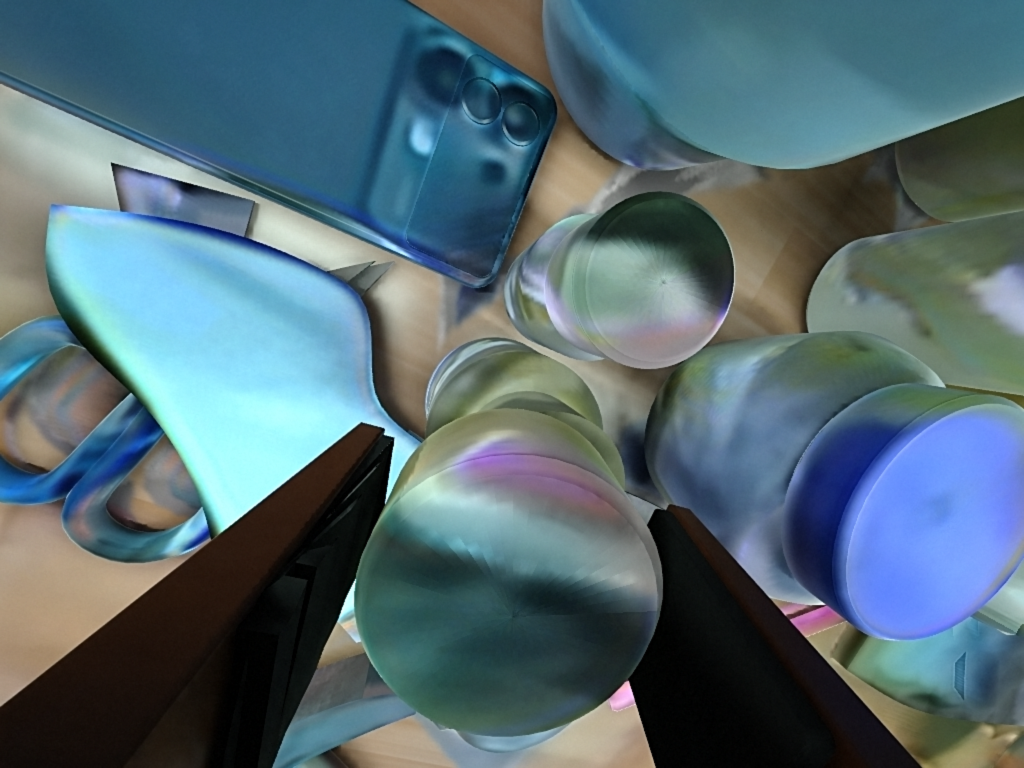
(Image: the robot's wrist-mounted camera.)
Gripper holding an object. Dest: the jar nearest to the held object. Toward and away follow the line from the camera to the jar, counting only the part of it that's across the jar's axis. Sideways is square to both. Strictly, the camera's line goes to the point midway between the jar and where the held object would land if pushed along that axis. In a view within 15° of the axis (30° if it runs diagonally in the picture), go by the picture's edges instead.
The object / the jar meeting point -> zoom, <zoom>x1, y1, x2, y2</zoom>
<zoom>280, 310, 700, 730</zoom>
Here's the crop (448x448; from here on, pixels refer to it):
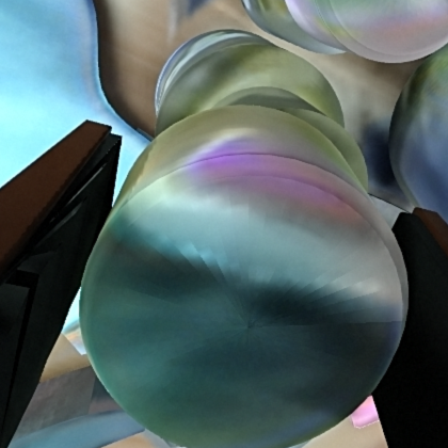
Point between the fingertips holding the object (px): [247, 236]
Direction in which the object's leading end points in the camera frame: [-0.05, -0.21, 0.98]
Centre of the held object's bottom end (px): [240, 228]
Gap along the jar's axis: 7.3 mm
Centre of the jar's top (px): [286, 193]
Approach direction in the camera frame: [-0.19, -0.19, 0.96]
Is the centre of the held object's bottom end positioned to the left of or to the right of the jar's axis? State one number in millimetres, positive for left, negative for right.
11.1
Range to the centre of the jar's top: 8.7 cm
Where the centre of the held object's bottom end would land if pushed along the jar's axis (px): [234, 208]
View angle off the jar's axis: 32°
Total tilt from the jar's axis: 8°
